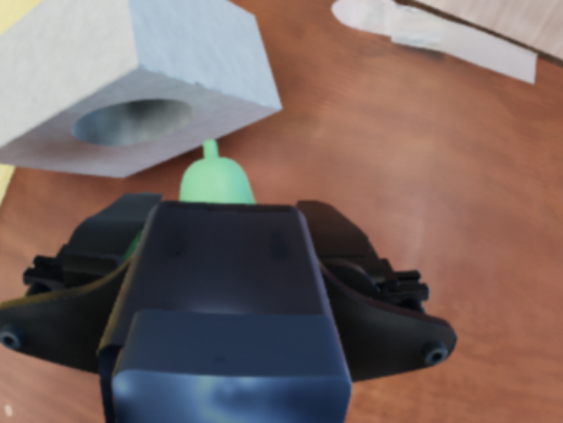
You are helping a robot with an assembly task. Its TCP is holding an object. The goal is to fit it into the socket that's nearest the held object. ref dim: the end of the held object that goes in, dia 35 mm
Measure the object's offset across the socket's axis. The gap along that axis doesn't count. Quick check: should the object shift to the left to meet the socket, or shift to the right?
It should shift to the left.

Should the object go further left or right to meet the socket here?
left

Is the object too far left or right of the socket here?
right

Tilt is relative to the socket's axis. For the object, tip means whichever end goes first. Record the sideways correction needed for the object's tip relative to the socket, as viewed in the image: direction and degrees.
Left, 7°
